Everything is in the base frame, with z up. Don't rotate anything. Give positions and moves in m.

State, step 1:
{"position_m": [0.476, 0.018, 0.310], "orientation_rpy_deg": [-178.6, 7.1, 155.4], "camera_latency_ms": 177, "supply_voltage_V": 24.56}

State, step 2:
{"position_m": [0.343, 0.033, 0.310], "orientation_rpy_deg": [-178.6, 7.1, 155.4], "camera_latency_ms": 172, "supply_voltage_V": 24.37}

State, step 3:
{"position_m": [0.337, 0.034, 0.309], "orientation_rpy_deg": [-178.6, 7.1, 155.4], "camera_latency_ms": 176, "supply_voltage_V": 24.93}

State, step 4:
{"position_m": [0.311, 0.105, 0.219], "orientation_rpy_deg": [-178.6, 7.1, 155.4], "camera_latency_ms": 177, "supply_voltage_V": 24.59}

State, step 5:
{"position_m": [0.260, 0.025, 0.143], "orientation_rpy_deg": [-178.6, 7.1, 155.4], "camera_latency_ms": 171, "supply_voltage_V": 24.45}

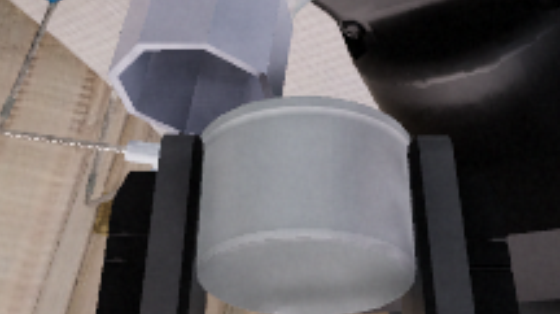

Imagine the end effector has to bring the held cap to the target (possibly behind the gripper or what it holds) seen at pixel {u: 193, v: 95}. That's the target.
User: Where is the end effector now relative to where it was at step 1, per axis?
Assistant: [-0.216, 0.007, -0.167]
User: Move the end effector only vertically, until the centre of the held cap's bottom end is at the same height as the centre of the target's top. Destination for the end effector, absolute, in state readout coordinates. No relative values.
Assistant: [0.260, 0.025, 0.140]
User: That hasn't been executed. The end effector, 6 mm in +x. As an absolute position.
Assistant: [0.266, 0.025, 0.143]
